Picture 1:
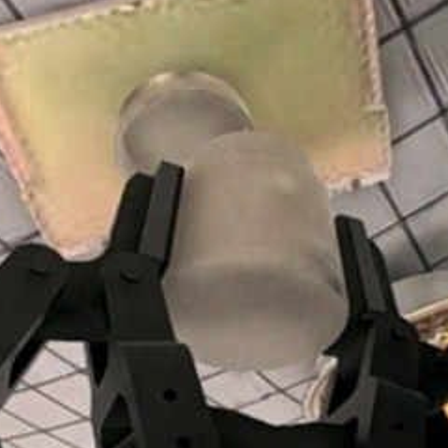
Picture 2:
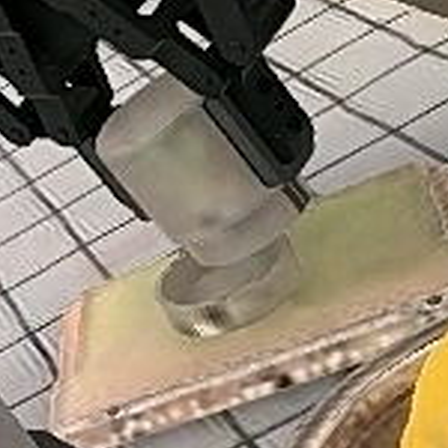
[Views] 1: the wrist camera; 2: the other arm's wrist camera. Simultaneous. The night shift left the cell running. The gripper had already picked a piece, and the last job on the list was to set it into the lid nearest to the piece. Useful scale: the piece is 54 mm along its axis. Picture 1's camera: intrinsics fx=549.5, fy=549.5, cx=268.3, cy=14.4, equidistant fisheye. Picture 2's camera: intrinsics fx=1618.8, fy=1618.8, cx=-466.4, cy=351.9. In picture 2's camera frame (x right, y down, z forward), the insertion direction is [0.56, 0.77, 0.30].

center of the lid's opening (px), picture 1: [185, 151]
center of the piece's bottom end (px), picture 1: [249, 185]
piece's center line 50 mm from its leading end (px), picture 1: [249, 314]
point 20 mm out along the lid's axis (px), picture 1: [191, 190]
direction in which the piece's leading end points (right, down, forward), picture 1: [-0.03, -0.38, 0.93]
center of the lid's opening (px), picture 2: [219, 266]
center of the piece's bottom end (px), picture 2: [252, 223]
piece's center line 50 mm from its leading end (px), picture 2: [161, 112]
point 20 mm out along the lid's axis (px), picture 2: [194, 220]
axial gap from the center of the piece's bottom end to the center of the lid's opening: 14.8 mm
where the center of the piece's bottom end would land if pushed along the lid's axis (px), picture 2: [271, 258]
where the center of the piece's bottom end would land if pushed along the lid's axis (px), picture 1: [241, 158]

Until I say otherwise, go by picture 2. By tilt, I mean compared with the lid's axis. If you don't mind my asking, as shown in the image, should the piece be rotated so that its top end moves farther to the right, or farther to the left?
Its top end should move 10° farther to the right.

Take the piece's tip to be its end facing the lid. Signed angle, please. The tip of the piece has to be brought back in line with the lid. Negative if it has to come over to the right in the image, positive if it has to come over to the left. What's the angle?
10°

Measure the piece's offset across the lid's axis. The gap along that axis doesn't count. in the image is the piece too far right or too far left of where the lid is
too far right

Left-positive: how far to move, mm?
15.4 mm

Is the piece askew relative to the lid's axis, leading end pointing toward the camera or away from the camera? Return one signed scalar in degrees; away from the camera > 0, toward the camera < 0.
-3

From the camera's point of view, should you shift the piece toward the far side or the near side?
The far side

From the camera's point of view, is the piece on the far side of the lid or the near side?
The near side
